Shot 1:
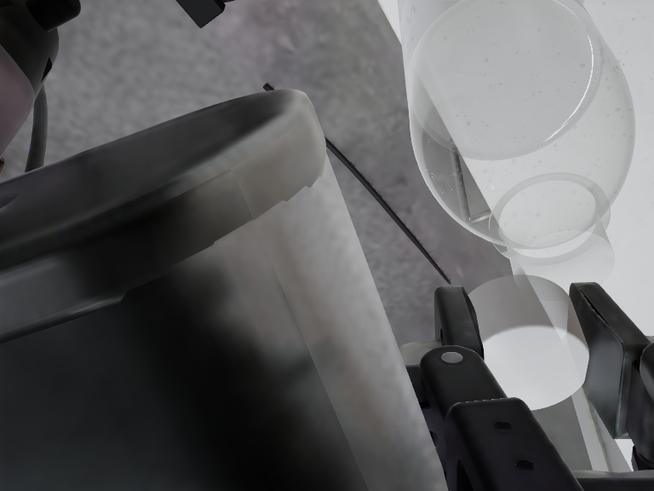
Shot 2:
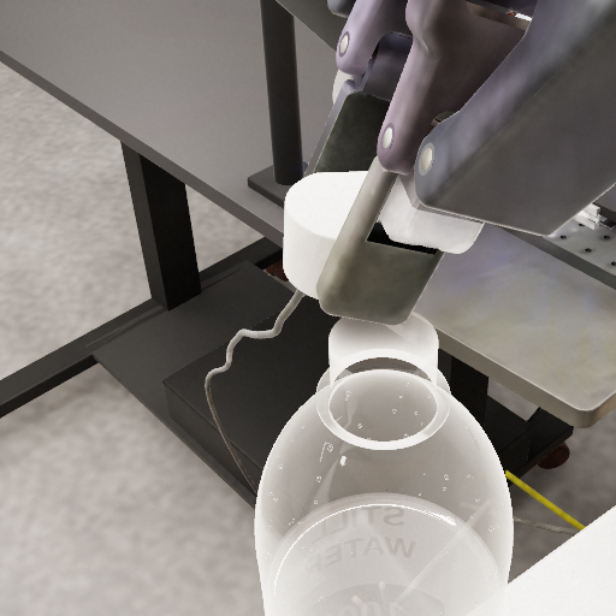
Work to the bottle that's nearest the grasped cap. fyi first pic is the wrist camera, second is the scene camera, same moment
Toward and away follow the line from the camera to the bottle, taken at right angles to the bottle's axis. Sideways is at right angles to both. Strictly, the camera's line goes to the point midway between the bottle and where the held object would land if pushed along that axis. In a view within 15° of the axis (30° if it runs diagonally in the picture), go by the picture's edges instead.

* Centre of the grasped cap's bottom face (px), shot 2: (345, 264)
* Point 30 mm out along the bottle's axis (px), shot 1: (574, 302)
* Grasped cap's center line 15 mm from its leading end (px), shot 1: (524, 363)
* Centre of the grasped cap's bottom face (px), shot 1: (513, 319)
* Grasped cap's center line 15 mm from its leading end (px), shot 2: (349, 212)
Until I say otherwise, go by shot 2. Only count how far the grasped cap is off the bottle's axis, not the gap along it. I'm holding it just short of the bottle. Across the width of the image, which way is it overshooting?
To the left.
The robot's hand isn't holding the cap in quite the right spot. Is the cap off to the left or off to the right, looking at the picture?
It's off to the left.
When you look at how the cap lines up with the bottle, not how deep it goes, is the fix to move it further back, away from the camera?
No
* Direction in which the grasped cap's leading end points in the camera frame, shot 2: [-0.04, 0.77, 0.64]
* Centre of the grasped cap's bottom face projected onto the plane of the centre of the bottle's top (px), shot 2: (348, 357)
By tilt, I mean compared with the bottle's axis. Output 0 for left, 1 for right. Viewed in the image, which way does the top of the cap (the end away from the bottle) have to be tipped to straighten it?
0
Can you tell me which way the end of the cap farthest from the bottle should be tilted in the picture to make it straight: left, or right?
Left
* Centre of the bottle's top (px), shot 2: (383, 393)
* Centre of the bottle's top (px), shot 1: (549, 224)
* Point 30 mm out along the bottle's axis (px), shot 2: (383, 299)
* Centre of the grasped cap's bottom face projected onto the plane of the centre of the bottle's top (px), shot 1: (495, 241)
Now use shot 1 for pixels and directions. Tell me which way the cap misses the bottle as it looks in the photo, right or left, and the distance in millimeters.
Left, 15 millimeters
